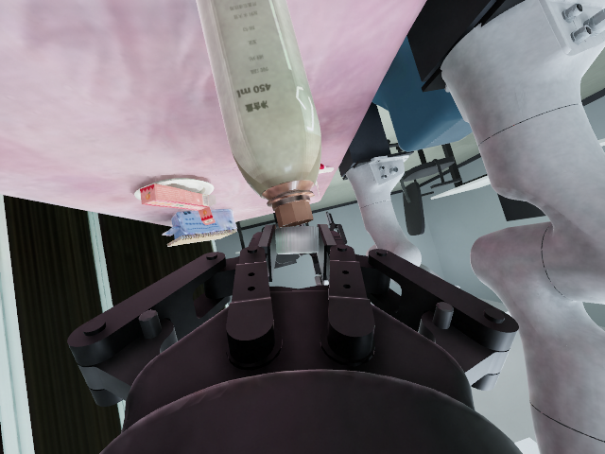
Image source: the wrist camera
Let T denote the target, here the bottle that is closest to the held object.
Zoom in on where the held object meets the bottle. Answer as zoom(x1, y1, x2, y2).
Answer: zoom(250, 180, 350, 280)
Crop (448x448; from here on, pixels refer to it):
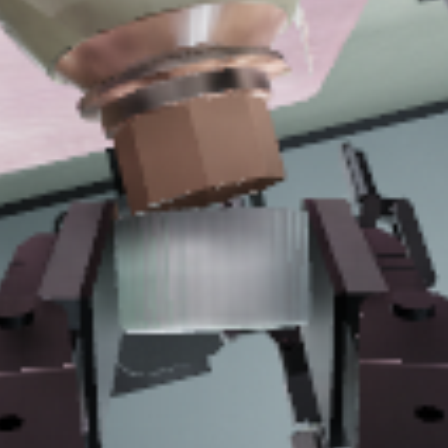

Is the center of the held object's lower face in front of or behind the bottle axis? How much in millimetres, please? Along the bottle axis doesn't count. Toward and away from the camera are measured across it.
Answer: Hard to tell from this view: probably between 3.0 mm in front and 20.0 mm behind. I'd look again from closer, or from another side.

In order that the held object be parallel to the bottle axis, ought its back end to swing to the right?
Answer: Yes

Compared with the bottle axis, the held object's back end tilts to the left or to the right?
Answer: Left

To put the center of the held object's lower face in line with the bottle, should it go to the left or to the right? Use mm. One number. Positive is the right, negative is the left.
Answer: +0.4

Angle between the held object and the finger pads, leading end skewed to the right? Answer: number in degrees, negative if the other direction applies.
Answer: -1

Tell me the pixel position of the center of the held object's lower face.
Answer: [212, 217]

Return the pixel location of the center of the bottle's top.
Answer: [209, 197]

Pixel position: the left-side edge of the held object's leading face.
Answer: [115, 221]

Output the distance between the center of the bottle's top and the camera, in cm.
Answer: 15.3 cm

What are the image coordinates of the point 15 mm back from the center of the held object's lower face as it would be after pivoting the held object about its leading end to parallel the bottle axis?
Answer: [236, 316]
